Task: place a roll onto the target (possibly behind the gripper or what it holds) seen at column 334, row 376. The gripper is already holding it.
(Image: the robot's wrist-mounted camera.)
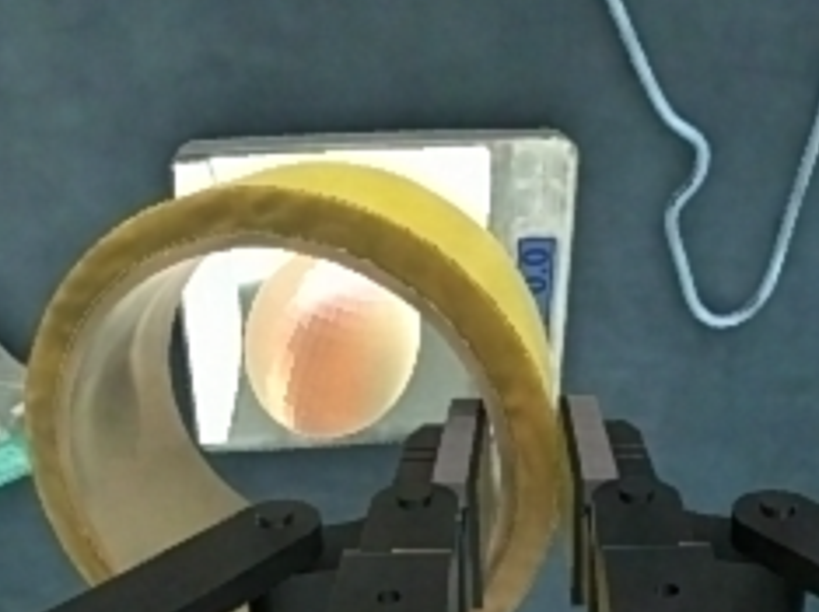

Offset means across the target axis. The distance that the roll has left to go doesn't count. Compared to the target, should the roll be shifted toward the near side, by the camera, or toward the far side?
Toward the far side, 11.1 mm.
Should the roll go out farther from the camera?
Yes
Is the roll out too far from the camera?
No
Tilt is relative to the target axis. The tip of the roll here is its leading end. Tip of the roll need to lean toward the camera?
Yes
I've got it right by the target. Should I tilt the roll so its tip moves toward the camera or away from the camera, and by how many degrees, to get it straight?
Tip toward the camera, 9°
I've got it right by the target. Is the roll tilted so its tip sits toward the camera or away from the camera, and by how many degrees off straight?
Tip away from the camera, 9°
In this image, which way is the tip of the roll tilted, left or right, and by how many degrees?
Right, 13 degrees
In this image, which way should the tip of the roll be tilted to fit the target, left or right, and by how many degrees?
Left, 13 degrees
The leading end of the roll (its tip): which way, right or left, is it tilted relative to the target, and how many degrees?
Right, 13°
